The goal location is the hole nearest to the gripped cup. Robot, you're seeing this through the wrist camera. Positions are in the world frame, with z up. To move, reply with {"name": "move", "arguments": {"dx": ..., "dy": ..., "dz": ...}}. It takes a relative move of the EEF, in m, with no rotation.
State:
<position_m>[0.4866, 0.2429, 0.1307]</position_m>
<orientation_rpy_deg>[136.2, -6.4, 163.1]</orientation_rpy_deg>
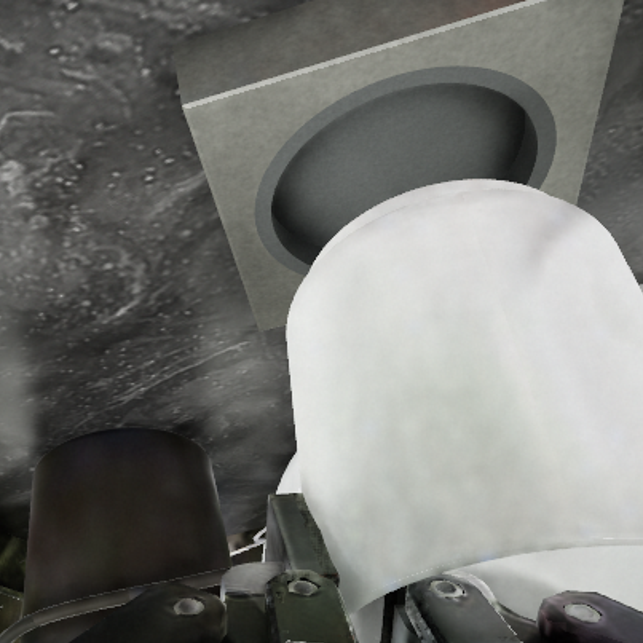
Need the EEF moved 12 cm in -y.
{"name": "move", "arguments": {"dx": 0.0000, "dy": -0.1200, "dz": 0.0000}}

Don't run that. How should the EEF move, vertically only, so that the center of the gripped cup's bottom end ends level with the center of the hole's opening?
{"name": "move", "arguments": {"dx": 0.0000, "dy": 0.0000, "dz": -0.0461}}
